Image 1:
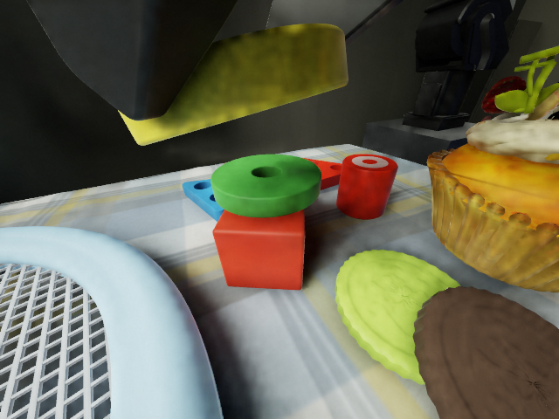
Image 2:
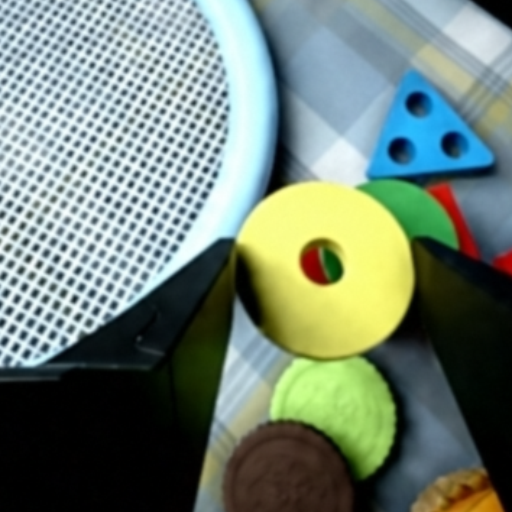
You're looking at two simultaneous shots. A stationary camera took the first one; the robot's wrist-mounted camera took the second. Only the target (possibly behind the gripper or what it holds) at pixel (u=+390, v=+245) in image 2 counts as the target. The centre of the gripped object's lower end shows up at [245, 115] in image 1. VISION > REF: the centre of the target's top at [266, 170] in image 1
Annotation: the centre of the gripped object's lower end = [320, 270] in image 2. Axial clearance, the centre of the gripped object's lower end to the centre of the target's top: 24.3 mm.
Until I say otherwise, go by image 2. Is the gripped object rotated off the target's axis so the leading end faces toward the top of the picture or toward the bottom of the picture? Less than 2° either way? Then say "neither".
down
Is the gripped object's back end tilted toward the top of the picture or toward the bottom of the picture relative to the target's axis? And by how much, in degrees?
14° up
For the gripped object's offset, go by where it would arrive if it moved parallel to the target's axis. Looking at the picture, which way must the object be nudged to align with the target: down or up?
Up
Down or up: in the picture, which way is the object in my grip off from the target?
down
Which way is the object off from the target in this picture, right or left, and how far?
Left, 25.3 mm
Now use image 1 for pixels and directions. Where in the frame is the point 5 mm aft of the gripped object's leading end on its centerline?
[237, 90]
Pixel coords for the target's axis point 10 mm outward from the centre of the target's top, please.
[264, 145]
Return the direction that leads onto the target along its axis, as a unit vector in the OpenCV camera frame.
[0.03, 0.83, 0.55]
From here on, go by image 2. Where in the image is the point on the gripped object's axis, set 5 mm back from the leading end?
[323, 264]
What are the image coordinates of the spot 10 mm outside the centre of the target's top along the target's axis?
[399, 242]
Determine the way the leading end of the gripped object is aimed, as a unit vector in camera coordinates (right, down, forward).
[-0.02, 0.48, 0.88]
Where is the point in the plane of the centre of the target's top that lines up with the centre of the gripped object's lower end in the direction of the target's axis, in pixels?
[311, 273]
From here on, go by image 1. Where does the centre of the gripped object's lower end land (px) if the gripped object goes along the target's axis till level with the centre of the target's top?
[255, 206]
